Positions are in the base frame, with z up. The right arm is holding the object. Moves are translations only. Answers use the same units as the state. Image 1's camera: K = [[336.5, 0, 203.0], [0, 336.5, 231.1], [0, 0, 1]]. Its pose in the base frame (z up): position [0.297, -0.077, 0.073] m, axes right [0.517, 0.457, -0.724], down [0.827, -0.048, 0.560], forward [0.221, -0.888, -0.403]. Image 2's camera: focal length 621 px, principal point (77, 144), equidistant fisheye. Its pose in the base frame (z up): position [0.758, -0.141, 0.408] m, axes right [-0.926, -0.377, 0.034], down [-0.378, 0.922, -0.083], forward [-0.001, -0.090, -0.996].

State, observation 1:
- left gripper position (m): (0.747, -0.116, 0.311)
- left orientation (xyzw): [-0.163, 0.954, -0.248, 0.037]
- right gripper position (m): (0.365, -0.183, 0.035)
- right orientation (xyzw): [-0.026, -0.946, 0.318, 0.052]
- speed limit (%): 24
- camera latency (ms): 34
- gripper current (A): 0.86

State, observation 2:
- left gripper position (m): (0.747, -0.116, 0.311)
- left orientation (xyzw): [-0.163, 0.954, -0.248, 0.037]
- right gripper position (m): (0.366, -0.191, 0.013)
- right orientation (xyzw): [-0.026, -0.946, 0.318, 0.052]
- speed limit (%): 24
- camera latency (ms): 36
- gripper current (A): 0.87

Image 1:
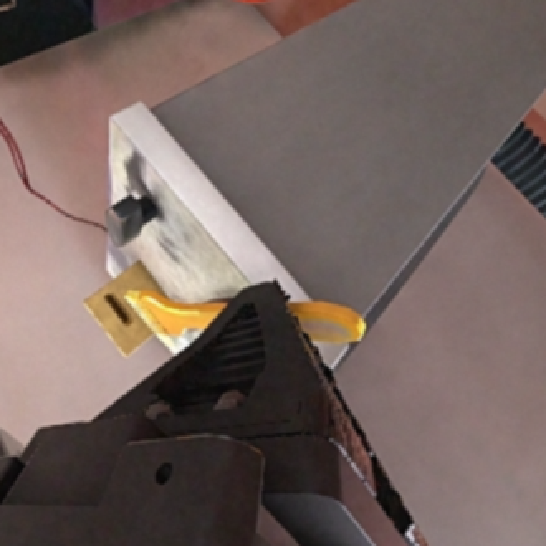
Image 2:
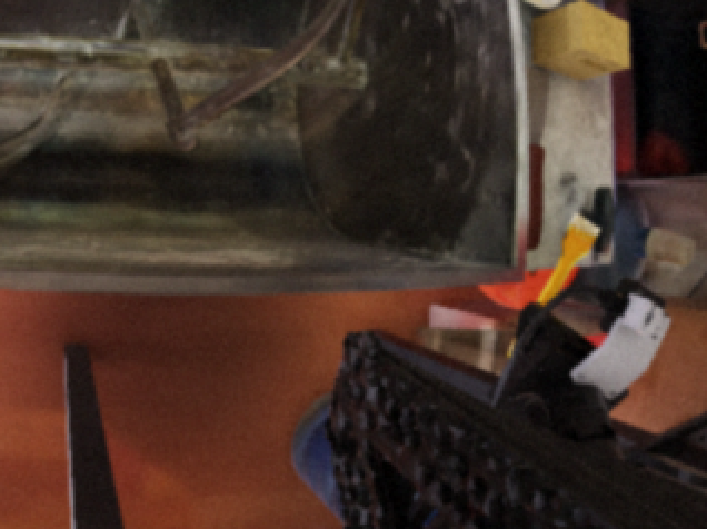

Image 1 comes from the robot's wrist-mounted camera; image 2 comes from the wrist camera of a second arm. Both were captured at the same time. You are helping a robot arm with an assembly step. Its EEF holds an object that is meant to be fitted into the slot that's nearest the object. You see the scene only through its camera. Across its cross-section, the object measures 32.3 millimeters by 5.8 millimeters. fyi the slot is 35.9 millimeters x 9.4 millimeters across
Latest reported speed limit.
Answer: 24%
